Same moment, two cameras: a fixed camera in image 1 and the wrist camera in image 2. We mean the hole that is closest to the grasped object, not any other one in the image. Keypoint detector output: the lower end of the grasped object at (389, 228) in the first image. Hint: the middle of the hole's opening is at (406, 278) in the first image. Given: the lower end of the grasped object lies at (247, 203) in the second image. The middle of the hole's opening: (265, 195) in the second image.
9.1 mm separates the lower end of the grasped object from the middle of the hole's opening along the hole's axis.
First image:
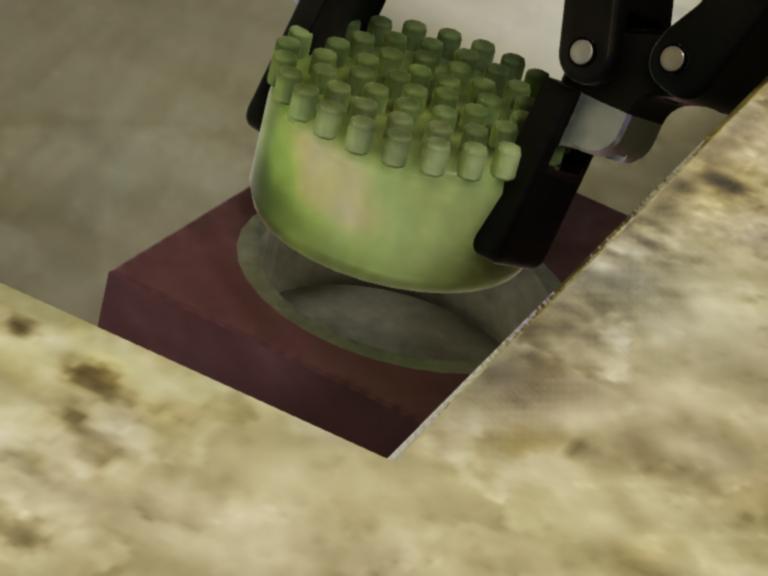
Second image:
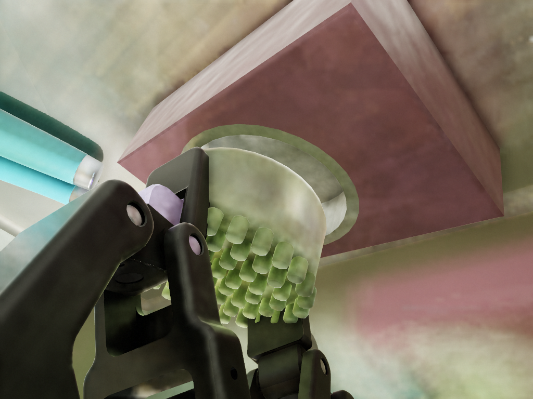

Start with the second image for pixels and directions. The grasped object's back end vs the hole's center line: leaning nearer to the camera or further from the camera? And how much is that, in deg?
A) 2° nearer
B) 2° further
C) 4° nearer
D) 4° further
A
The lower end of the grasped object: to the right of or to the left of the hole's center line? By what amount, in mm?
left, 6 mm
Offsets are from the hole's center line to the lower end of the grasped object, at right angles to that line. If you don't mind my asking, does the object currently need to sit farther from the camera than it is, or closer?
farther
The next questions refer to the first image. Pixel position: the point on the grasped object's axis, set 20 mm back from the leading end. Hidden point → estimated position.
(410, 143)
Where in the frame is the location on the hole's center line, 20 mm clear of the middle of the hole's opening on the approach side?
(428, 195)
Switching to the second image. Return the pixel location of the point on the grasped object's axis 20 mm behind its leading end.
(230, 247)
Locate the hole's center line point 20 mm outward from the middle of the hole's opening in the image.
(250, 237)
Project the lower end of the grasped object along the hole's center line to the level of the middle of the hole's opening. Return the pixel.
(254, 185)
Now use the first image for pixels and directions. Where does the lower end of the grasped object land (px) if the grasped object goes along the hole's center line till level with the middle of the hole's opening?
(379, 266)
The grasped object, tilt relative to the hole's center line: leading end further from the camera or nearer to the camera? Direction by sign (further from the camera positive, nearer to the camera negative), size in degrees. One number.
-1
